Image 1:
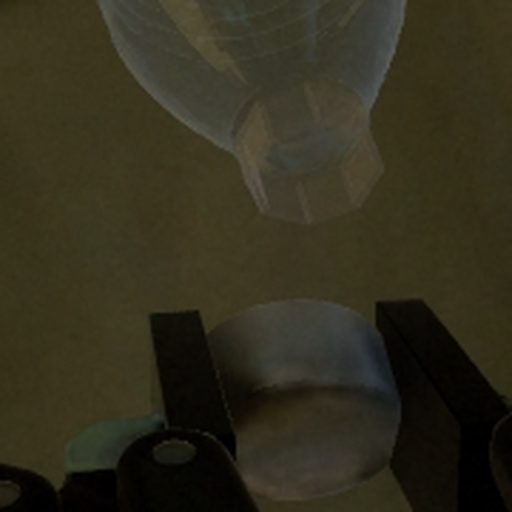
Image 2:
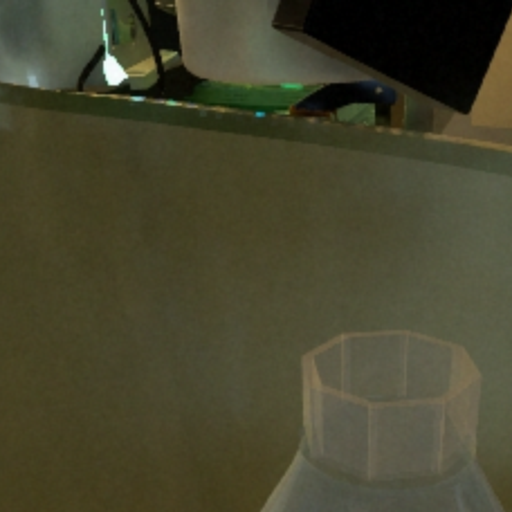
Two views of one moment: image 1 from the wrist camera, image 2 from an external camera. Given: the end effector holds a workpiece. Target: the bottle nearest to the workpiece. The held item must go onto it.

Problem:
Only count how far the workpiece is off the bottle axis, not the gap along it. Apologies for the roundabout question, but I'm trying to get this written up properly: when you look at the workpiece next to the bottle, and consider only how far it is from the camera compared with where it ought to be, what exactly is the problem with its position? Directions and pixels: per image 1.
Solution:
It's too far from the camera

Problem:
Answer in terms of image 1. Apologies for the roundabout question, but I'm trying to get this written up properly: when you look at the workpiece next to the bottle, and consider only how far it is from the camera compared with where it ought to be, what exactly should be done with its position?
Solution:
Move it closer to the camera

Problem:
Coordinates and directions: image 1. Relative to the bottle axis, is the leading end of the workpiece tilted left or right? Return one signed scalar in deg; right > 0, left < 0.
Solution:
2

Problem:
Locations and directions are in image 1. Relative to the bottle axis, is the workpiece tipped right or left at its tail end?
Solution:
Left

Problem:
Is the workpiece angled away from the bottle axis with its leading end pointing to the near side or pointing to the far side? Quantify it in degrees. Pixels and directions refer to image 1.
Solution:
Near side, 1 deg
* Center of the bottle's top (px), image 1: (314, 174)
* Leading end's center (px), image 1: (286, 361)
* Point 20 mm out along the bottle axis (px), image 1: (343, 261)
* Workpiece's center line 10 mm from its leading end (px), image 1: (298, 419)
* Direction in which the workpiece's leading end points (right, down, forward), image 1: [-0.04, -0.63, 0.78]
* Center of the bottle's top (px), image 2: (389, 365)
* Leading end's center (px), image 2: (309, 67)
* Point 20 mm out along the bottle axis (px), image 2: (395, 208)
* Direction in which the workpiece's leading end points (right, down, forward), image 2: [0.03, 0.86, 0.51]
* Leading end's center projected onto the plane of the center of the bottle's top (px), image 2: (313, 342)
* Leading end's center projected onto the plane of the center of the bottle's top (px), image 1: (246, 200)
